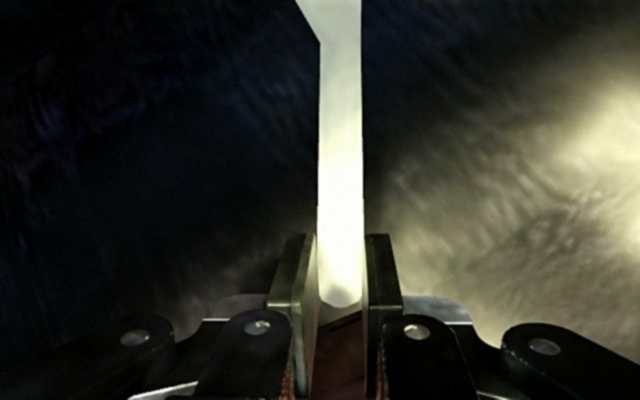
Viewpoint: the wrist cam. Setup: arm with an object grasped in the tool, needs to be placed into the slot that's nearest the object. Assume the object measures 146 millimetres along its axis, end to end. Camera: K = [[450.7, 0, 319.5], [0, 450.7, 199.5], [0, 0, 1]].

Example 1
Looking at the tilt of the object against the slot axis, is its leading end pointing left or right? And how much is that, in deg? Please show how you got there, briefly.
Leading end at (341, 306)
50 mm back along its center line: (336, 123)
If it were straight, that would be at (255, 142)
The difference has a component of 78.2 px right
At about 4.12 px/mm, that's 78.2 / 4.12 = 19.0 mm
Its tail end leans asin(19.0 / 50) = 22° that way, so its leading end points left
=> 22° left
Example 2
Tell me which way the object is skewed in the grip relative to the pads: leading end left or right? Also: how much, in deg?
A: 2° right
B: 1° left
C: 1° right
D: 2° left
A
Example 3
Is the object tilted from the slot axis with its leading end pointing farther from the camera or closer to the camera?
Farther
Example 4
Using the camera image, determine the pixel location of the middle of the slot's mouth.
(348, 323)
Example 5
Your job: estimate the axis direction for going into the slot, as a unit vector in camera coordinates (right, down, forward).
[0.44, 0.87, 0.25]
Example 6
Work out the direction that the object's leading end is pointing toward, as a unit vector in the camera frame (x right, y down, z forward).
[0.04, 0.94, 0.33]
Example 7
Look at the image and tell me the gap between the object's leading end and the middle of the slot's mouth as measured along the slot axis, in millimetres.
5.8
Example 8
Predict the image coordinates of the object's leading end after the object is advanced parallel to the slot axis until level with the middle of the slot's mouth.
(350, 323)
